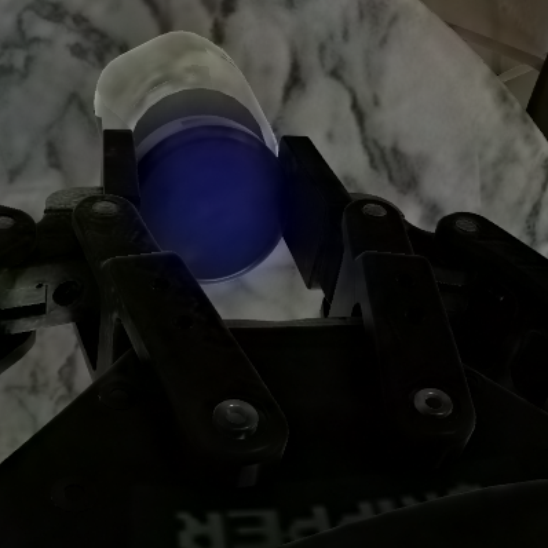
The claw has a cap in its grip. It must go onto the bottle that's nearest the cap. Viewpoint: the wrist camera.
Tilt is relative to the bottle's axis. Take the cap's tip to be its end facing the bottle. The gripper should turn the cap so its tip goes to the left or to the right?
So the tip goes to the right.
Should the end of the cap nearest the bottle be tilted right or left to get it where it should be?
right
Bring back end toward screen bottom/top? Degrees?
Toward screen top, 7°
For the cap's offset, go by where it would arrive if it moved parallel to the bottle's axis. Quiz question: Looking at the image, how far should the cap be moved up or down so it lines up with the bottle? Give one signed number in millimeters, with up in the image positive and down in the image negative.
+8 mm
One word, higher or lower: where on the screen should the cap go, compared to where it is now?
higher
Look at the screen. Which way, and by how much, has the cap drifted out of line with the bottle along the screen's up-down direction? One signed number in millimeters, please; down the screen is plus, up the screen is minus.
+8 mm
